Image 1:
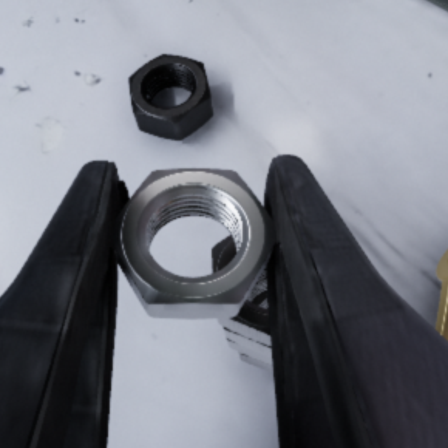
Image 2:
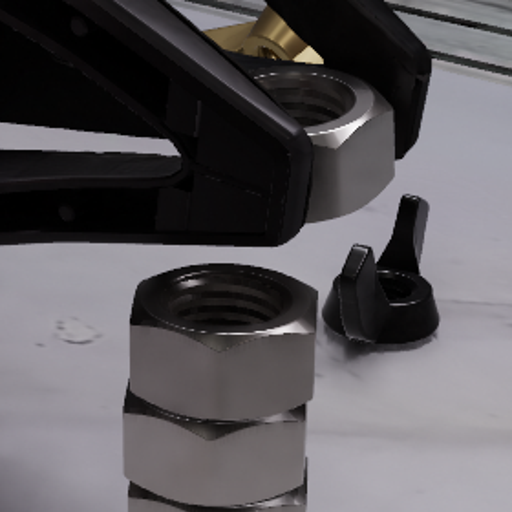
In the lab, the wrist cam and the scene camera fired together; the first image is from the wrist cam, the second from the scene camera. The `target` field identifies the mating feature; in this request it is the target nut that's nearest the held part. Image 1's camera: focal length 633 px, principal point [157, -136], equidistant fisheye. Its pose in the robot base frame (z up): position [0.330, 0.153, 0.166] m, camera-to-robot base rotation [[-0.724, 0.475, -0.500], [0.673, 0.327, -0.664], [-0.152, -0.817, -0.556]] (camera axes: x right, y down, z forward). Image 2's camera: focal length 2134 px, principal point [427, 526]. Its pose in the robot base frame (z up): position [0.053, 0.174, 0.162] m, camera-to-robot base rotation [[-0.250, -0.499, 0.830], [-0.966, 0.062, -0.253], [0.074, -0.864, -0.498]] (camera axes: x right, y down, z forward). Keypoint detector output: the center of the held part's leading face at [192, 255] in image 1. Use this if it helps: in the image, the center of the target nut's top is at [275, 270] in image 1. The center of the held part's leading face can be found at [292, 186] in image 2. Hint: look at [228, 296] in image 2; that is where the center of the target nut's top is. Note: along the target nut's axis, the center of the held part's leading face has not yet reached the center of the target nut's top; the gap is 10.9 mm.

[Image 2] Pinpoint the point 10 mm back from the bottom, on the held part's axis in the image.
[289, 115]

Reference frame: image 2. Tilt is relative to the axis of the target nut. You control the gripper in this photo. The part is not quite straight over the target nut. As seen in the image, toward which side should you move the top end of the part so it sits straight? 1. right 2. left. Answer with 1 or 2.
1

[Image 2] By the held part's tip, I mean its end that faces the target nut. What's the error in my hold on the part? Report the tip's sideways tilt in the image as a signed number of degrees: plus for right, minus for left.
5°

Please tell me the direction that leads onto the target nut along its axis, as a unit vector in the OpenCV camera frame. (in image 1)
[0.15, 0.82, 0.56]

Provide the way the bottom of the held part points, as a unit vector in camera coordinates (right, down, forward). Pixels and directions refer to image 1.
[0.03, 0.81, 0.59]

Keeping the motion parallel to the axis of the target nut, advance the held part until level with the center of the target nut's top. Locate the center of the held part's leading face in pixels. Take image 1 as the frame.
[199, 274]

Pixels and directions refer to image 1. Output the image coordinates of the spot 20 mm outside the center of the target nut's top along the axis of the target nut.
[275, 231]

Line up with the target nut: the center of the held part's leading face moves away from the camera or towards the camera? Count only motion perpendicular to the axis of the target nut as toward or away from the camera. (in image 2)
Towards

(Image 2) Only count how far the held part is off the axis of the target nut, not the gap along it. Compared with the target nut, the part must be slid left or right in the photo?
Left

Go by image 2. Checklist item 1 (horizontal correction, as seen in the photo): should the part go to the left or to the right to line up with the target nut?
Left

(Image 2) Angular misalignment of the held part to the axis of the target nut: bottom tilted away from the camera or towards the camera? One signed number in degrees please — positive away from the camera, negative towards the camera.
5

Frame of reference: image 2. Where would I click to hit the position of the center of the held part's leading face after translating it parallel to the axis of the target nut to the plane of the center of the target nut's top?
[289, 263]

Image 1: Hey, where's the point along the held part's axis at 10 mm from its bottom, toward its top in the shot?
[193, 236]

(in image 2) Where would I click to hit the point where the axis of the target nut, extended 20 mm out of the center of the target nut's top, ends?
[232, 147]
